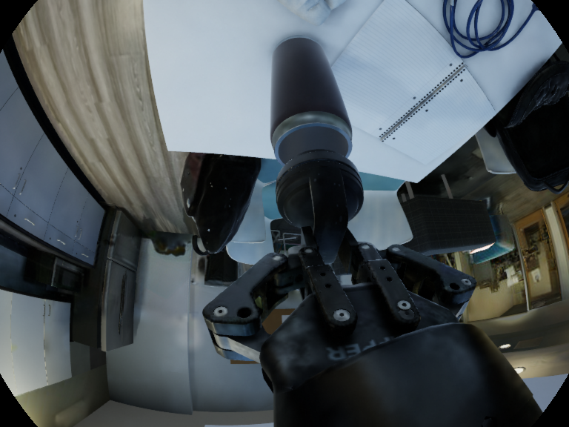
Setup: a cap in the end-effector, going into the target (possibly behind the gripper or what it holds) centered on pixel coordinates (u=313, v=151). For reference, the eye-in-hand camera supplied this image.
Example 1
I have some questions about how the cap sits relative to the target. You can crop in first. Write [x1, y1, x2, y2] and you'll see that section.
[200, 80, 430, 310]
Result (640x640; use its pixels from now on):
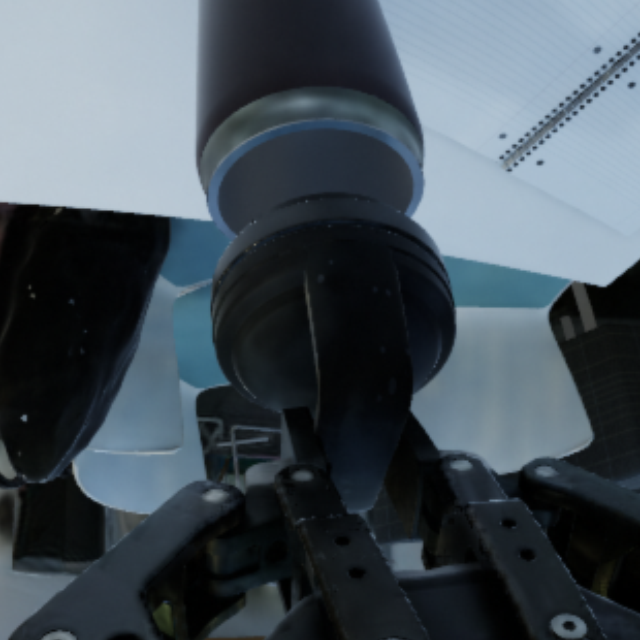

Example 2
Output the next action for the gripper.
Swing the cap's rear end 14° away from the camera, pivoting on its leading end. Move the cap 5 mm towards the camera. Then slide it straight in.

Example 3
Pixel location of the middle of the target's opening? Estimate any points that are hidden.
(316, 199)

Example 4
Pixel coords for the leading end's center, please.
(327, 276)

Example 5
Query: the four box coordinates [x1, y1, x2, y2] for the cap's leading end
[224, 192, 428, 344]

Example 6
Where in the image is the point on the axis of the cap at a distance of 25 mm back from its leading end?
(334, 331)

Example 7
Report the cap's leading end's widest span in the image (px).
204

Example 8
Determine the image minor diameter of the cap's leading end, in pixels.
151

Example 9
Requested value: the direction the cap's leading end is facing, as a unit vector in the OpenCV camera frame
[0.01, -0.78, 0.62]

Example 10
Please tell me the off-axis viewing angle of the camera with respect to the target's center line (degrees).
50

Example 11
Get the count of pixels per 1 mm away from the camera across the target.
1.8

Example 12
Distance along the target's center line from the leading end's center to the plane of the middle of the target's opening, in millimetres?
30 mm

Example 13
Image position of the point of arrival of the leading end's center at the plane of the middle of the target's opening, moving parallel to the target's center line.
(318, 208)

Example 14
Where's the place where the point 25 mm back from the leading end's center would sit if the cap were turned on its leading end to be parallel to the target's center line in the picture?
(335, 342)

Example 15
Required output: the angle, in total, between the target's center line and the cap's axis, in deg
14
